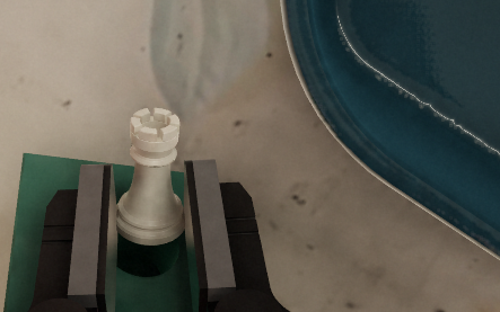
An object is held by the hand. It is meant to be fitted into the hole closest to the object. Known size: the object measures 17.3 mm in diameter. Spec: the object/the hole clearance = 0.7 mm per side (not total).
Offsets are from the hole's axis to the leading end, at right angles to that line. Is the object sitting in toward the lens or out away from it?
out

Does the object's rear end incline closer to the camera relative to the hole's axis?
No

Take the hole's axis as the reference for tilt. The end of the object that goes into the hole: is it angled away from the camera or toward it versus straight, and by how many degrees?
Toward the camera, 10°
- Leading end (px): (149, 222)
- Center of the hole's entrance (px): (141, 243)
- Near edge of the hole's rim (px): (130, 274)
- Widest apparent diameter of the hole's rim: 77 px
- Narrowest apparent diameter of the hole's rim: 62 px
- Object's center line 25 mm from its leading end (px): (154, 135)
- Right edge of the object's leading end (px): (185, 229)
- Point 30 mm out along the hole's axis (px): (171, 163)
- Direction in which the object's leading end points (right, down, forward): [-0.06, 0.79, 0.60]
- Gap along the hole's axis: 5 mm
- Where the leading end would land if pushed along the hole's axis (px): (144, 235)
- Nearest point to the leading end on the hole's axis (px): (146, 230)
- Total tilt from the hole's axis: 16°
